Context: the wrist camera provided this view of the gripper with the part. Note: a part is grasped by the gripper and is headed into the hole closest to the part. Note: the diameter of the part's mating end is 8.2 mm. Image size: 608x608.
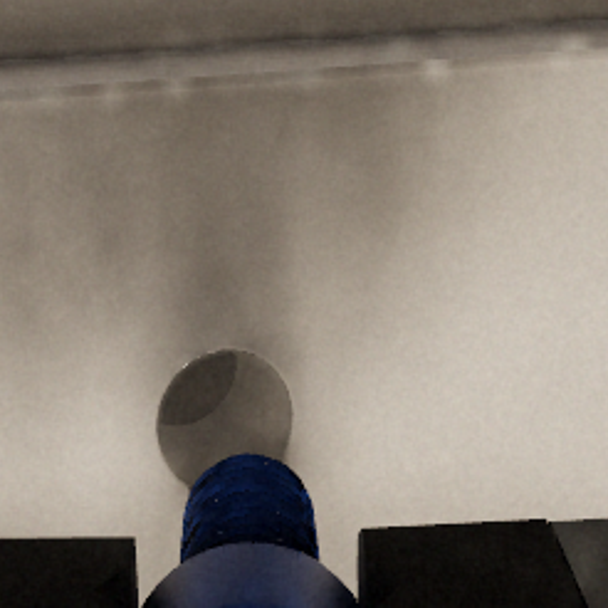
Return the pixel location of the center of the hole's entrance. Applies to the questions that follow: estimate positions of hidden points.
(225, 421)
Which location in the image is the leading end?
(248, 516)
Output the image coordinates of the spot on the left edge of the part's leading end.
(183, 516)
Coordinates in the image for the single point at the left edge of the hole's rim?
(158, 427)
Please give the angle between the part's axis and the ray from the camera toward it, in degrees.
20.2°
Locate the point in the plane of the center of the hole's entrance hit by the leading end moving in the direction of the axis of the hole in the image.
(235, 498)
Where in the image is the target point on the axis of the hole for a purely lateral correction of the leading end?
(239, 437)
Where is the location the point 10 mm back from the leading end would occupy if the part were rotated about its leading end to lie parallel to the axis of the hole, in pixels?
(295, 580)
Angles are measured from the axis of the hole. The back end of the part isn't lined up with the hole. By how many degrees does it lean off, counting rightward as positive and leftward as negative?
-15.0°
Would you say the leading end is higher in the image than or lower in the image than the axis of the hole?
Lower
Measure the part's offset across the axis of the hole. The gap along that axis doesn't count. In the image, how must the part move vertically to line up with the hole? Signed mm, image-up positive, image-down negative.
+4.9 mm
